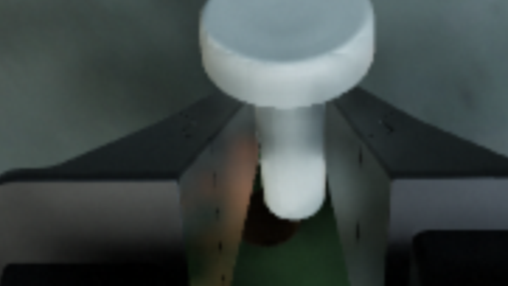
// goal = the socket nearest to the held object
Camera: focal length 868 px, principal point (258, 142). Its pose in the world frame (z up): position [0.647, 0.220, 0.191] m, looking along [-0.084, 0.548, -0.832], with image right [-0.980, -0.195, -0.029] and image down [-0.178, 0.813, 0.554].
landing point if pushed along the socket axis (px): (294, 210)
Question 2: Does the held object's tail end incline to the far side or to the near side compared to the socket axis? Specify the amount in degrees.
3.0° to the far side
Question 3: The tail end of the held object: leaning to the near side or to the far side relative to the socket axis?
far side
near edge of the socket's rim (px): (267, 245)
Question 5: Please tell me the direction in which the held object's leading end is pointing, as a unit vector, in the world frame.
[-0.24, 0.94, -0.22]
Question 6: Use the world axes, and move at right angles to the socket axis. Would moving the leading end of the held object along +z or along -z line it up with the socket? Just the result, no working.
+z
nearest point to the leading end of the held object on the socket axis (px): (265, 204)
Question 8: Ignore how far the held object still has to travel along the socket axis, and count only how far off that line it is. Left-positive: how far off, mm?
-6.7 mm
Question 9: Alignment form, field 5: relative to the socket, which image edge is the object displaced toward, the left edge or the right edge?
Right edge
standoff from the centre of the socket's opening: 5.2 mm
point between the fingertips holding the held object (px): (296, 90)
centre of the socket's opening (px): (266, 217)
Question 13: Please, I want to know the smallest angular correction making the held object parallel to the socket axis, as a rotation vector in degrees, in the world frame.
[-3, -1, 0]
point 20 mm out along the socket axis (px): (262, 163)
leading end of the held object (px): (294, 197)
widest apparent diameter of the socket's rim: 67 px
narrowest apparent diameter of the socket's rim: 54 px
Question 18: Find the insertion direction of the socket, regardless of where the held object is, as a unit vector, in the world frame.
[-0.23, 0.93, -0.27]
